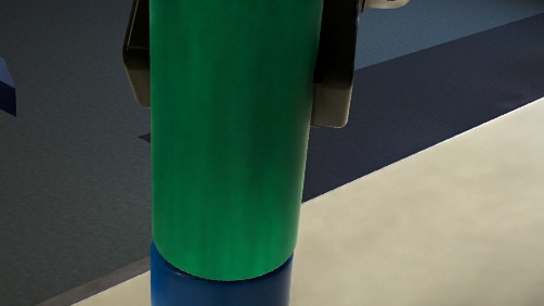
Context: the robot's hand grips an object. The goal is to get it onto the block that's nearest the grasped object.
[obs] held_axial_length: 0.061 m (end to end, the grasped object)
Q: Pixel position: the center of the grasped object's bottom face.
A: (225, 234)
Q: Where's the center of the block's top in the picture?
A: (223, 245)
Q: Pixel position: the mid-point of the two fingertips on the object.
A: (233, 95)
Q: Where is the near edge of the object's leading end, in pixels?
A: (224, 282)
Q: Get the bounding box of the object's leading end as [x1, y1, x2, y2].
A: [152, 192, 297, 282]
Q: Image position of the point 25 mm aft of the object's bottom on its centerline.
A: (230, 133)
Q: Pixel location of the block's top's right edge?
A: (294, 247)
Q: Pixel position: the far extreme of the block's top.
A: (223, 213)
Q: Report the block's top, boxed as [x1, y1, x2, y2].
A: [149, 213, 293, 282]
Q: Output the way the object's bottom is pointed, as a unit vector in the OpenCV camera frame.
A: [-0.14, 0.78, 0.61]
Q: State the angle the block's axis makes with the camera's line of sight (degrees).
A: 61
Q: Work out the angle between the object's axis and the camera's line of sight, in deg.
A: 51
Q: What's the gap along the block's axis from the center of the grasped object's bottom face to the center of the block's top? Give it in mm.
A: 2.8 mm
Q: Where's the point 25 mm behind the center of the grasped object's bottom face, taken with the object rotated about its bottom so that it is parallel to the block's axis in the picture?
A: (228, 121)
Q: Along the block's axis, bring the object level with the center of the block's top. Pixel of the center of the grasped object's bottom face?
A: (225, 246)
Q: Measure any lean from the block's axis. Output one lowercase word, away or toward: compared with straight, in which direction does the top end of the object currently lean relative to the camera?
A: toward
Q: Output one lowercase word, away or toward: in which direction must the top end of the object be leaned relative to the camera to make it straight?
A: away
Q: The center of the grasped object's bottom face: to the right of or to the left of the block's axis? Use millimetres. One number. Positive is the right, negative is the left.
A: 0.5
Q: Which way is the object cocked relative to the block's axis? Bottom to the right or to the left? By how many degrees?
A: 1° left
